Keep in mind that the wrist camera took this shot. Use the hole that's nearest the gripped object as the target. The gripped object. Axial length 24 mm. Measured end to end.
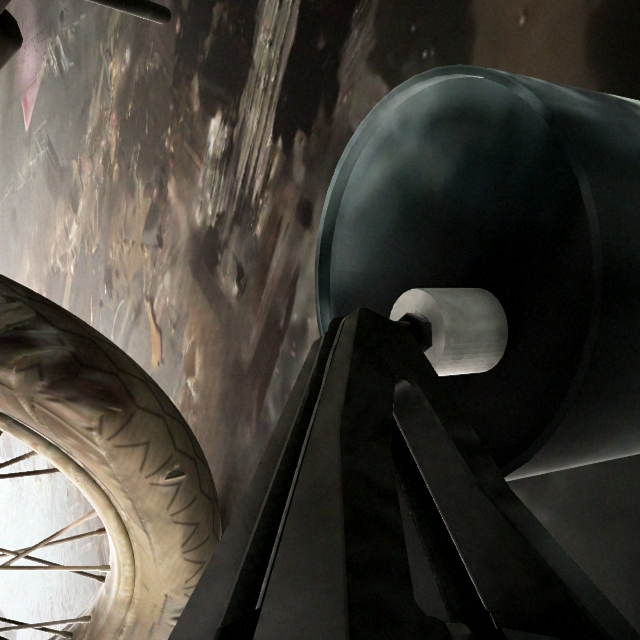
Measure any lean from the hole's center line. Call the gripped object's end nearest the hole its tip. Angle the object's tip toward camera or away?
toward

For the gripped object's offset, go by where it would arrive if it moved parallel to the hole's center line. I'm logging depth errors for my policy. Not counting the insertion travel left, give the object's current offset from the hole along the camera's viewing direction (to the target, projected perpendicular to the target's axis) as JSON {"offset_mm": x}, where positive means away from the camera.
{"offset_mm": -2.8}

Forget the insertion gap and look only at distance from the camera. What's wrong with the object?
Too close to the camera.

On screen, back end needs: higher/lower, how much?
Lower, 3.3°

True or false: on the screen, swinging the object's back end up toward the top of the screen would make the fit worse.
True
